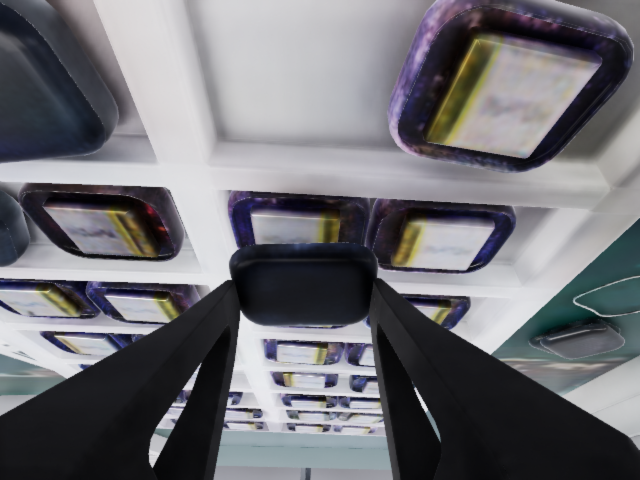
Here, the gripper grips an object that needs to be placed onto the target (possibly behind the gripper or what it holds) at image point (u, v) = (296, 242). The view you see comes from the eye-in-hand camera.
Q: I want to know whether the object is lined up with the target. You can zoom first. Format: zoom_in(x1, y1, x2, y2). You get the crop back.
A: zoom_in(190, 180, 390, 380)
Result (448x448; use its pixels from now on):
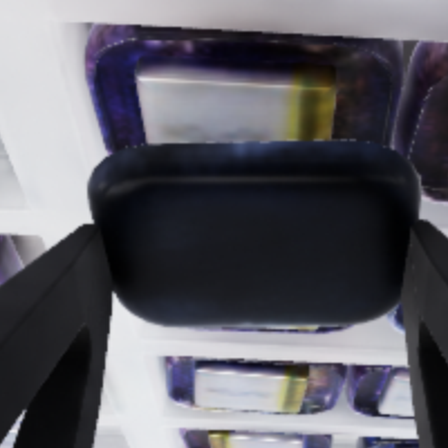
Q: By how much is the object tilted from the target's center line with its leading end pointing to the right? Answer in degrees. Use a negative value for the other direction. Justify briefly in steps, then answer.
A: Leading end at (257, 238)
10 mm back along its center line: (255, 294)
If it were straight, that would be at (254, 301)
The difference has a component of 0.9 px to the right
At about 7.27 px/mm, that's 0.9 / 7.27 = 0.1 mm
Its tail end leans asin(0.1 / 10) = 1° that way, so its leading end points to the left
So: -1
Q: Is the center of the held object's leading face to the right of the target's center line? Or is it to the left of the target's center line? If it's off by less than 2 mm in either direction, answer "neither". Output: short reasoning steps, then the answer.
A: Leading end at (257, 238), target at (237, 139)
Gap along the axis ≈ 15.7 mm
Pushed straight on, it lands at (263, 152)
Its miss has a component of 26.6 px to the right
Scale that way ≈ 6.4 px/mm
Offset = 26.6 / 6.4 = 4.2 mm
So: Right
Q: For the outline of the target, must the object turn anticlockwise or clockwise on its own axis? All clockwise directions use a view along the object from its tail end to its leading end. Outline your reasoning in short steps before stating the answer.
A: Across its leading end, its midline runs from (100, 241) to (416, 235)
Matched to the target, that would run from (98, 234) to (415, 242)
So it's rolled about 4° anticlockwise
So: Clockwise
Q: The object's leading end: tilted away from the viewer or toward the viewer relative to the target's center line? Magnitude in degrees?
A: 11° away
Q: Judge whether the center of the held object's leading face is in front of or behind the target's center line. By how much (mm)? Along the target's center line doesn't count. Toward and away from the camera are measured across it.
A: 2.9 mm behind
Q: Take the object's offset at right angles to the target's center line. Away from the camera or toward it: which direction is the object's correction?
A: Toward the camera.
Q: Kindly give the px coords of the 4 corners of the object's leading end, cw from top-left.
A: (72, 144), (428, 136), (407, 315), (122, 319)
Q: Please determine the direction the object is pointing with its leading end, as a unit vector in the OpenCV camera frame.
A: [0.00, -0.66, 0.75]
